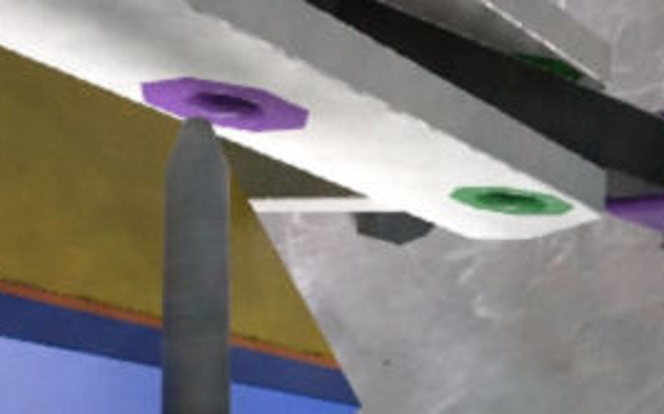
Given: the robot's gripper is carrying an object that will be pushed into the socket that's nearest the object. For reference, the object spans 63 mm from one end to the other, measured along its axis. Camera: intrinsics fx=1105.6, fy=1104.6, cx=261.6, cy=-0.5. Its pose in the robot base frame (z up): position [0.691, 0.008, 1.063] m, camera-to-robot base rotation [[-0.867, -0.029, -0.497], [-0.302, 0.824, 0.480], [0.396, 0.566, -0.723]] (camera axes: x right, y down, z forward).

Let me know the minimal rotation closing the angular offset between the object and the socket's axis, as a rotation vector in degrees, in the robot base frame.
[-3, 8, -6]

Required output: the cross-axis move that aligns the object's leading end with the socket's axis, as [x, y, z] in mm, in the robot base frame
[-5.3, 5.8, -3.0]

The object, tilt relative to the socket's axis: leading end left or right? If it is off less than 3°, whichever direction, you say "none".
Left

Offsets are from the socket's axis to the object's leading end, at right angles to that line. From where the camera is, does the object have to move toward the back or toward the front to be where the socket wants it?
back

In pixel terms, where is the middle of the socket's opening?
(224, 106)

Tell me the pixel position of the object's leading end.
(196, 118)

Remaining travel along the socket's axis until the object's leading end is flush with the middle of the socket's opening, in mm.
4 mm

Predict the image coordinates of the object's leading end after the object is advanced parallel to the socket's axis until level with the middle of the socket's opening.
(203, 80)

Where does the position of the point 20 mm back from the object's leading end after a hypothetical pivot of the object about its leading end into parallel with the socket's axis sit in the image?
(156, 338)
